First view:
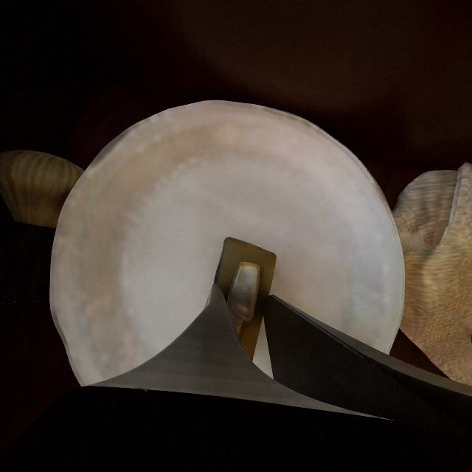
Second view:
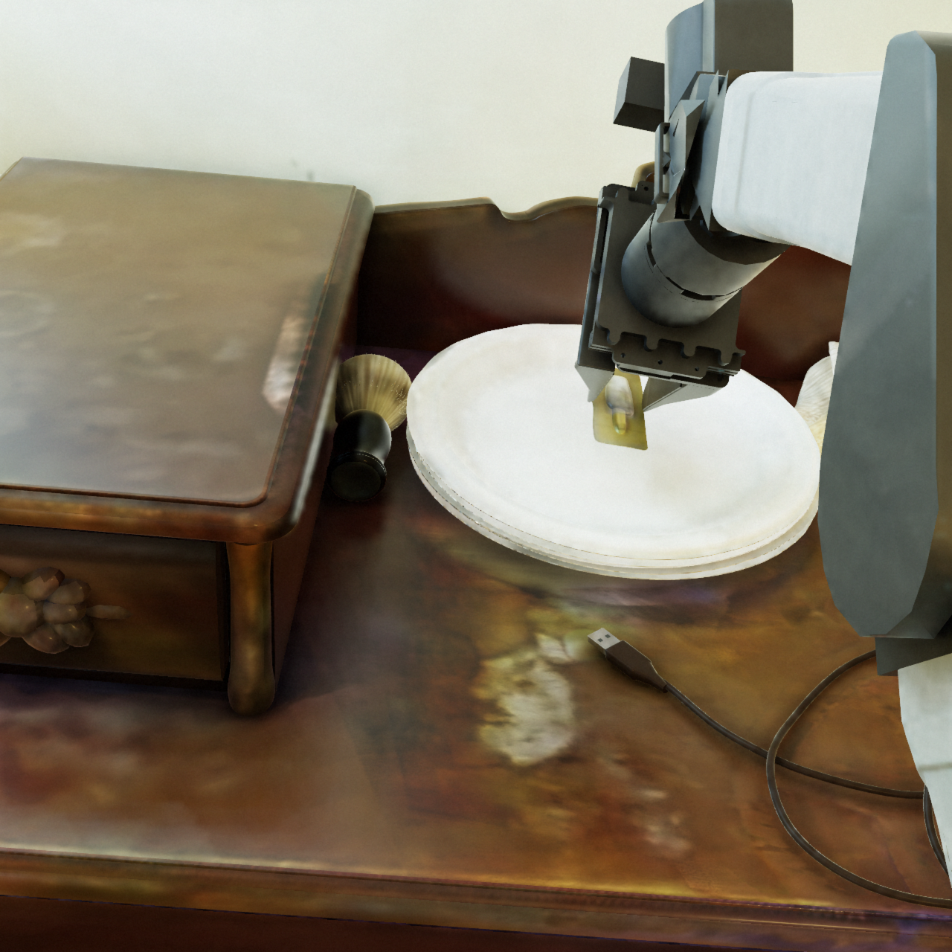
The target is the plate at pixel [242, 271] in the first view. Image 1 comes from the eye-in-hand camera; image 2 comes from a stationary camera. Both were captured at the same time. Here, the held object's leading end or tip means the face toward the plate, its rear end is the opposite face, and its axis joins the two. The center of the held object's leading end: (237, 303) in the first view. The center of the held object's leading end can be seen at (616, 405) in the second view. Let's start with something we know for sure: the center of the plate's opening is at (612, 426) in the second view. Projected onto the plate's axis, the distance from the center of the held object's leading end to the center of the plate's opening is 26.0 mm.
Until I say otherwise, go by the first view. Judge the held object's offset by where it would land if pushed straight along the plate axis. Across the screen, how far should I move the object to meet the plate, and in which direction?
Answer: 6.4 mm to the right

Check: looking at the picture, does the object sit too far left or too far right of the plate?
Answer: Too far left

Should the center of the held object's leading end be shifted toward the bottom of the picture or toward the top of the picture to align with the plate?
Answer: Up

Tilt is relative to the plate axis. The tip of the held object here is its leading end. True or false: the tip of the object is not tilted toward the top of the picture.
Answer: False

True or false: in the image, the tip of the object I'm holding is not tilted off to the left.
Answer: False

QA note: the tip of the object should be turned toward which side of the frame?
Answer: Right
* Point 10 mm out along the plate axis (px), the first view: (244, 272)
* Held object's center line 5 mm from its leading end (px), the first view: (239, 306)
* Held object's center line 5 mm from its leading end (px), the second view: (618, 399)
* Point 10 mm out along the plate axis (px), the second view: (614, 413)
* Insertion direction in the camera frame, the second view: [-0.08, 0.82, 0.57]
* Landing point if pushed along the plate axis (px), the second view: (610, 441)
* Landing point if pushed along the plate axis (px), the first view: (233, 295)

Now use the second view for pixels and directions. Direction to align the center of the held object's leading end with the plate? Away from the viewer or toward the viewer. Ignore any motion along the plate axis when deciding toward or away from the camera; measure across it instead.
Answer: Away

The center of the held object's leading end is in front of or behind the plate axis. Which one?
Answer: In front

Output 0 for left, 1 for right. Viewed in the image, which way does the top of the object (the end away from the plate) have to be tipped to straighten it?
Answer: 0

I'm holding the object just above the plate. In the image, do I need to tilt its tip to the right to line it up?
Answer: Yes
